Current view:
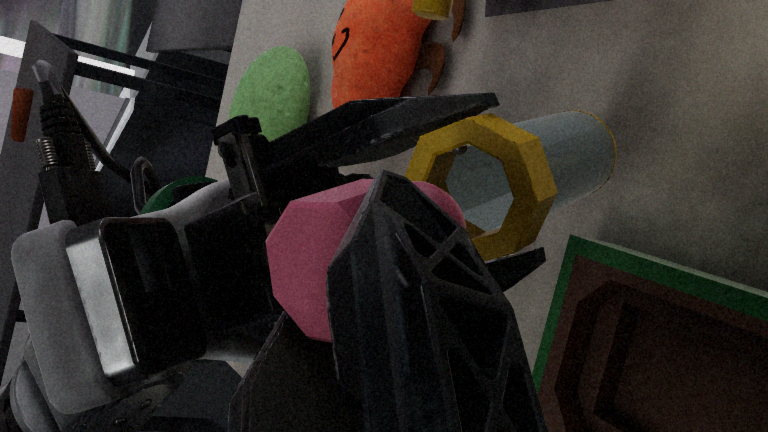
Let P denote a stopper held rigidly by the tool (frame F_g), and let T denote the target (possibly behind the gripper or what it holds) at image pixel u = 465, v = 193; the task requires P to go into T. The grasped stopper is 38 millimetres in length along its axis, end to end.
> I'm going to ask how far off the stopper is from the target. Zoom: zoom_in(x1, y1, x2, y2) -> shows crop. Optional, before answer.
zoom_in(250, 0, 660, 410)
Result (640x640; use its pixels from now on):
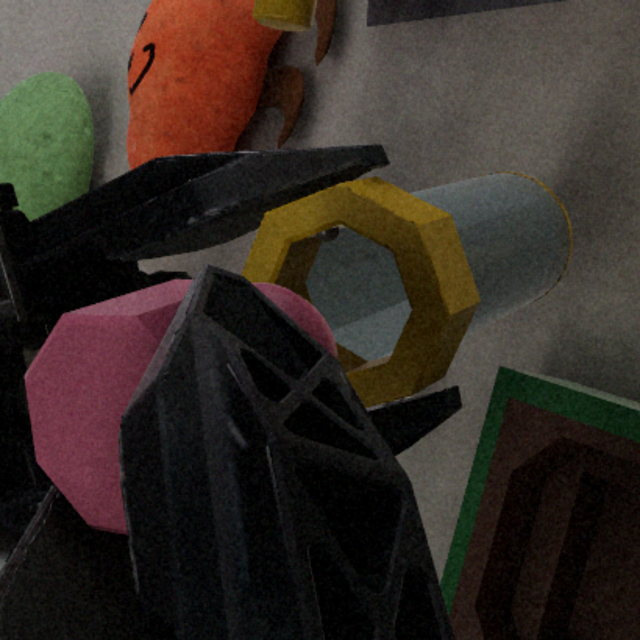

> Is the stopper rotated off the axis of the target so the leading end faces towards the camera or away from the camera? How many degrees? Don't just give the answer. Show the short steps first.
Leading end at (281, 353)
30 mm back along its center line: (149, 410)
If it were straight, that would be at (164, 402)
The difference has a component of 17.2 px away from the camera
At about 6.56 px/mm, that's 17.2 / 6.56 = 2.6 mm
Its back end leans asin(2.6 / 30) = 5° that way, so its leading end points towards the camera
Final answer: 5° towards

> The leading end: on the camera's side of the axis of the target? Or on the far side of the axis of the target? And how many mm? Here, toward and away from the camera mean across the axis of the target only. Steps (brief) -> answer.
Leading end at (281, 353), target at (336, 302)
Gap along the axis ≈ 25.3 mm
Pushed straight in, it lands at (358, 321)
Its miss has a component of 12.5 px towards the camera
Scale that way ≈ 5.63 px/mm
Offset = 12.5 / 5.63 = 2.2 mm
Final answer: 2.2 mm to the camera's side

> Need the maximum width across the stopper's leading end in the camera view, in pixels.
141

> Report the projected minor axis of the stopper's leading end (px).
113

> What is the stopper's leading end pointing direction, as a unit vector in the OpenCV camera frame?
[0.59, -0.22, 0.78]

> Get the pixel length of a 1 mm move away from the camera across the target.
5.6

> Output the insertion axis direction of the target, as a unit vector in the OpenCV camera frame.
[0.52, -0.19, 0.83]

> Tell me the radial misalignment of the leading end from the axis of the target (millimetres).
4.6
